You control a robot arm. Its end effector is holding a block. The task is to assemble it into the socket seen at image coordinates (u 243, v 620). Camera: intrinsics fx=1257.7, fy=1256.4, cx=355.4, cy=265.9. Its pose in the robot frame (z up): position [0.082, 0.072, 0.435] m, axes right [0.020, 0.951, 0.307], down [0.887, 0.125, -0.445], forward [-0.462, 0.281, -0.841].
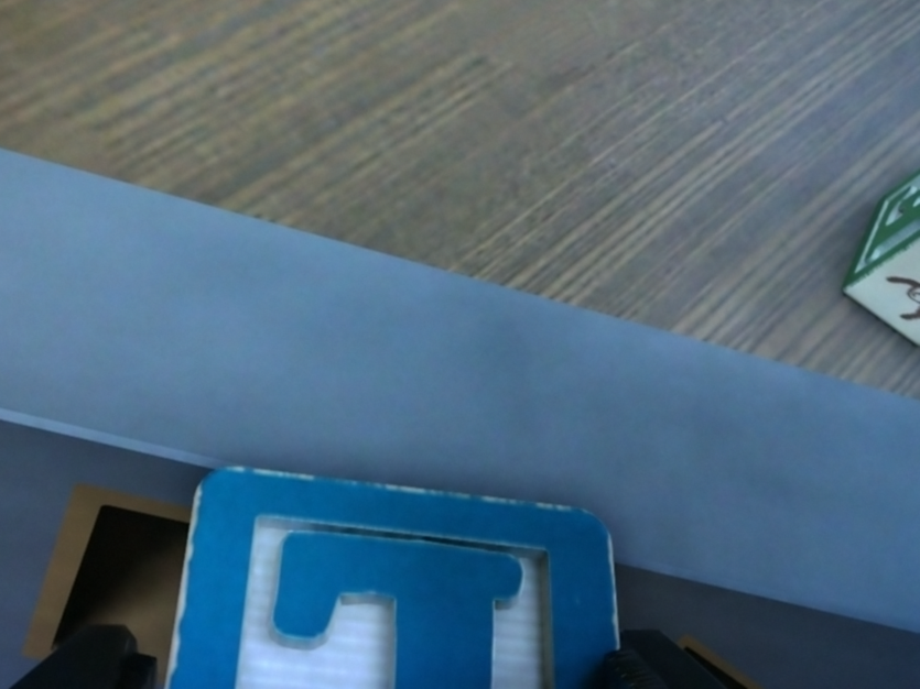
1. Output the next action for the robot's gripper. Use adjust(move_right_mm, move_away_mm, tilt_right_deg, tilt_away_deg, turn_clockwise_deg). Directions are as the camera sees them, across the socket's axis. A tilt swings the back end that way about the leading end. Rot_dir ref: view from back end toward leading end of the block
adjust(-11.2, 16.3, -1, -2, 10)
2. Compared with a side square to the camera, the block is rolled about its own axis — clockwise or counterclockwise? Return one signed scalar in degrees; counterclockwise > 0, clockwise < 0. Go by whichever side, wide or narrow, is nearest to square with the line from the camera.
-7.4
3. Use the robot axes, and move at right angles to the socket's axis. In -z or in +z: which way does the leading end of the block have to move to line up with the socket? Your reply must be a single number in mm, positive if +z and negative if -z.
-18.2
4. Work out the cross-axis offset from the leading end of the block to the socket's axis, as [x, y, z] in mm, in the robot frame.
[2.5, -7.2, -18.2]
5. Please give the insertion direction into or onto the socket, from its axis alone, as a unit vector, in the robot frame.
[-0.97, 0.16, -0.20]
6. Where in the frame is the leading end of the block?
(377, 572)
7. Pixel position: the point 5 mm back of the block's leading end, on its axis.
(374, 630)
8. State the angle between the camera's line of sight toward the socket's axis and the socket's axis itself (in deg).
65.2
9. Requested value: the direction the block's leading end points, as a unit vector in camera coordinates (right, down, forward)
[0.06, -0.77, 0.63]
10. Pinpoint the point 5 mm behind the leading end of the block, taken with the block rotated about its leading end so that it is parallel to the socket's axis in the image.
(373, 630)
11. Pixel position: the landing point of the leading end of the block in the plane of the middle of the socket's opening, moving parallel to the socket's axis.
(378, 548)
